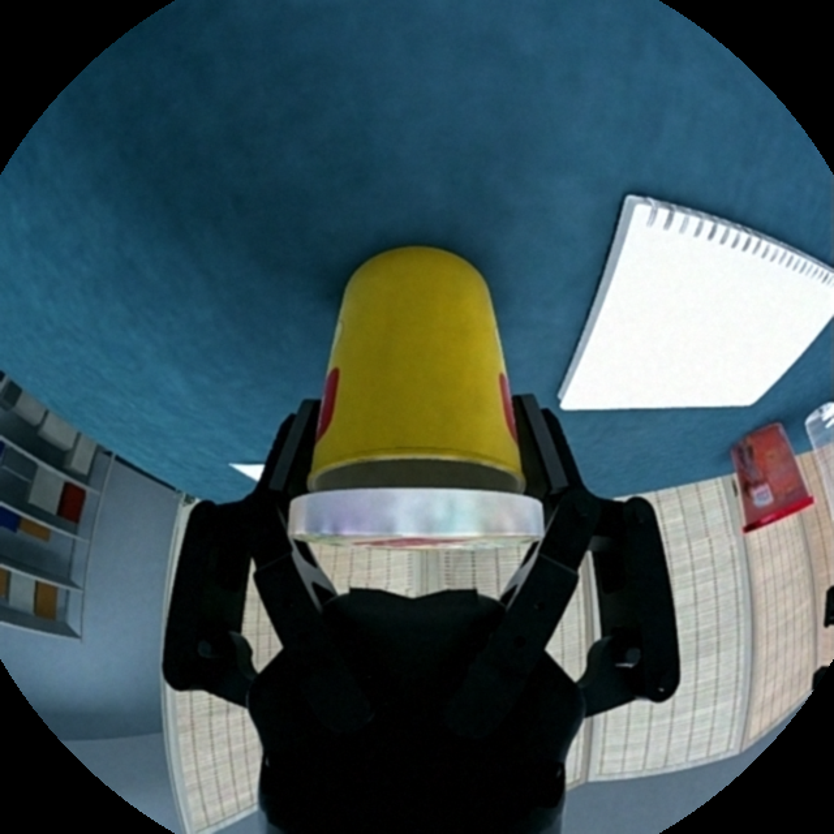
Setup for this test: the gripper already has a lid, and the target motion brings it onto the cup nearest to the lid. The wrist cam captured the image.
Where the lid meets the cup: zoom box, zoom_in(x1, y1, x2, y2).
zoom_in(220, 300, 630, 710)
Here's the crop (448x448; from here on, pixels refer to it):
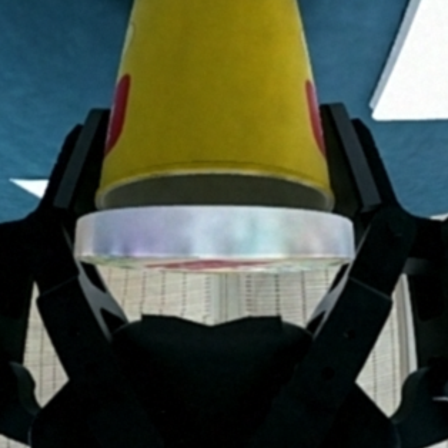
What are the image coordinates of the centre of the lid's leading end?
x=214, y=235
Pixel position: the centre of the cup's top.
x=214, y=216
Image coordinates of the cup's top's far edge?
x=214, y=241
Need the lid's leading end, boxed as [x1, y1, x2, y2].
[77, 205, 352, 249]
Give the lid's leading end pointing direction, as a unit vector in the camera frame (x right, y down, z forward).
[0.01, -0.90, 0.43]
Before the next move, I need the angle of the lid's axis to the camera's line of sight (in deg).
82 deg
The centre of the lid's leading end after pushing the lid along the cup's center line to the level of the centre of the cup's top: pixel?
x=214, y=211
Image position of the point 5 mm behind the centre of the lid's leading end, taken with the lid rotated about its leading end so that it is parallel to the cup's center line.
x=214, y=253
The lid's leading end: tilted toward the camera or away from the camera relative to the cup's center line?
Toward
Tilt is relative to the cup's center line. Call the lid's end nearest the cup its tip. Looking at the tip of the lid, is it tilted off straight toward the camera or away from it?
Toward
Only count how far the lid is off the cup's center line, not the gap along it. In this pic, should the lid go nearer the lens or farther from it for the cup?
Farther
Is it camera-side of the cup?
Yes.
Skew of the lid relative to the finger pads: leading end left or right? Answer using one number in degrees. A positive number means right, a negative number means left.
0
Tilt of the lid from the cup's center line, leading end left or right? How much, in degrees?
0 deg
